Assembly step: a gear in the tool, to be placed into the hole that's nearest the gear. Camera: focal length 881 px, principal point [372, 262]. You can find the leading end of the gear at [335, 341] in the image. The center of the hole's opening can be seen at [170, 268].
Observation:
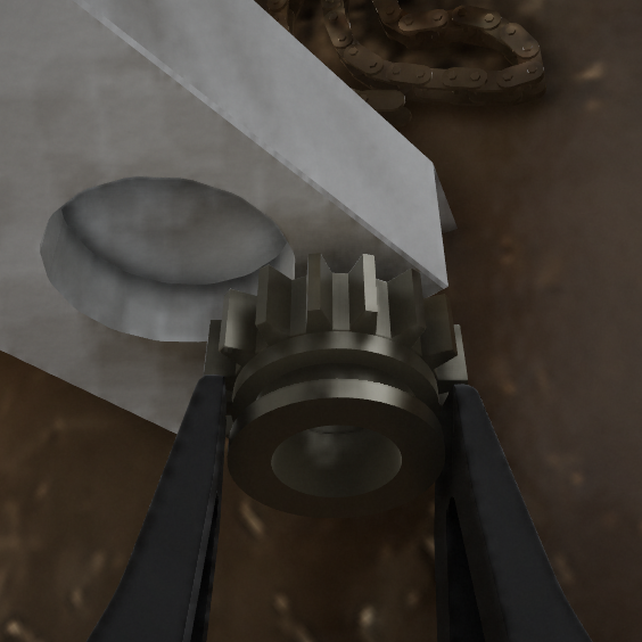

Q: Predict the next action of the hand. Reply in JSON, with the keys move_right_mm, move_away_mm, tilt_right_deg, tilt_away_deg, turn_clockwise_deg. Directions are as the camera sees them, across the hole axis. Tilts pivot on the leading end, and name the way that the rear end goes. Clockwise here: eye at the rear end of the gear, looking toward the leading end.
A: {"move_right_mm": -26.3, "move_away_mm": -1.9, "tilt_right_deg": 0, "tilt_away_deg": 4, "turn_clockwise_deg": 0}
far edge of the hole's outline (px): [173, 342]
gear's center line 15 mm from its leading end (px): [336, 421]
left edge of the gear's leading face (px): [208, 333]
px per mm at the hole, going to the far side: 4.1
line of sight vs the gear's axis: 50°
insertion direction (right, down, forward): [-0.04, -0.75, 0.66]
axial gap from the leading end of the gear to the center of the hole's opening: 11.2 mm
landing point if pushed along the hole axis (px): [334, 286]
